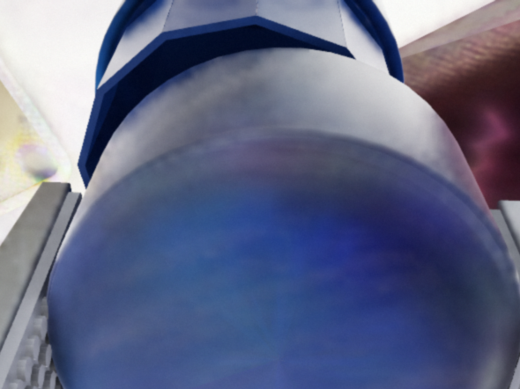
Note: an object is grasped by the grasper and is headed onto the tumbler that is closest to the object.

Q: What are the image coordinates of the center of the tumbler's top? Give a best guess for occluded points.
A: [241, 178]

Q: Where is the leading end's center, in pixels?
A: [278, 232]

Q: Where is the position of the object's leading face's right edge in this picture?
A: [471, 240]

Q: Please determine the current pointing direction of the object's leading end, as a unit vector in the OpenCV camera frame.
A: [0.07, -0.54, 0.84]

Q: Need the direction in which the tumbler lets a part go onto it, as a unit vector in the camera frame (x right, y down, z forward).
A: [0.07, -0.58, 0.81]

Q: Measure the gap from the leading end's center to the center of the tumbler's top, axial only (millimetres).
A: 9.2 mm

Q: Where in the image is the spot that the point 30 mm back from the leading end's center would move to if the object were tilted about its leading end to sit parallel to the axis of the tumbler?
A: [277, 349]

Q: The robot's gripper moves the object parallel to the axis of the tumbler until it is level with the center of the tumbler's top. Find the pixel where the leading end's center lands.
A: [278, 204]

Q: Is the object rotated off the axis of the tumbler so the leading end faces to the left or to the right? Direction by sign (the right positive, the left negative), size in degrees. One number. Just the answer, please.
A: 0

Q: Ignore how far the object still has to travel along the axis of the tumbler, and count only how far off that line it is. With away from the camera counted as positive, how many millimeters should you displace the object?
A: -5.2 mm

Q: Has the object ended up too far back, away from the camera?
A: Yes

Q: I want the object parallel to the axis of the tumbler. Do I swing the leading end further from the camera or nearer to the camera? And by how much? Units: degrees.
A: Nearer, 3°

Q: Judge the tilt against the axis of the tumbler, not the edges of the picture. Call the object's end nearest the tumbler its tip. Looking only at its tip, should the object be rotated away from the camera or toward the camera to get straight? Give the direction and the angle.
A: Toward the camera, 3°

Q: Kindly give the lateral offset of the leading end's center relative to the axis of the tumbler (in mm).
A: 8.7 mm
